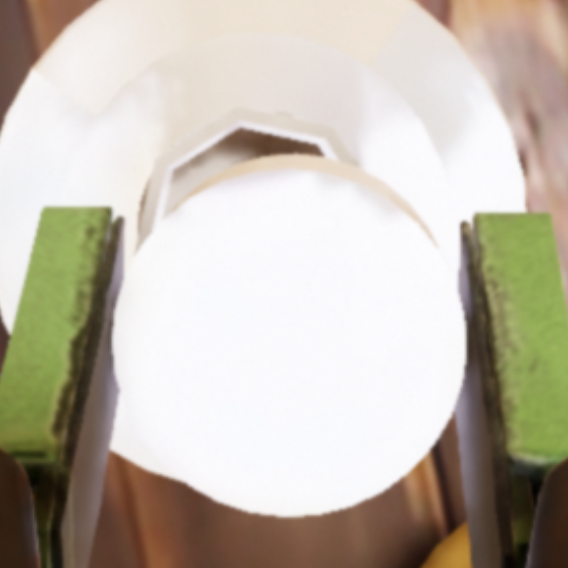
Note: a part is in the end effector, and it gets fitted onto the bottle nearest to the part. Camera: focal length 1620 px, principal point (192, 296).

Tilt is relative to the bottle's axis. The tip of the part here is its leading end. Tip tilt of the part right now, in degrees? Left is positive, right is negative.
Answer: -3°
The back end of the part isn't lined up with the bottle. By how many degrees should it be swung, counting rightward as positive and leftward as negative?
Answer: +3°
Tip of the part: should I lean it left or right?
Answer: Left.
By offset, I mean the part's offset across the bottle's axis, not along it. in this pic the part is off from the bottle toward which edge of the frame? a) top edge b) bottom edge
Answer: b
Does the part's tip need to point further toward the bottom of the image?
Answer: Yes
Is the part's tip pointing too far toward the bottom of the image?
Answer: No
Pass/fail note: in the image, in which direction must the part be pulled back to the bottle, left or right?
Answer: Left
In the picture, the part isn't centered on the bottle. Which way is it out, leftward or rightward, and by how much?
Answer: Rightward, 3.5 mm
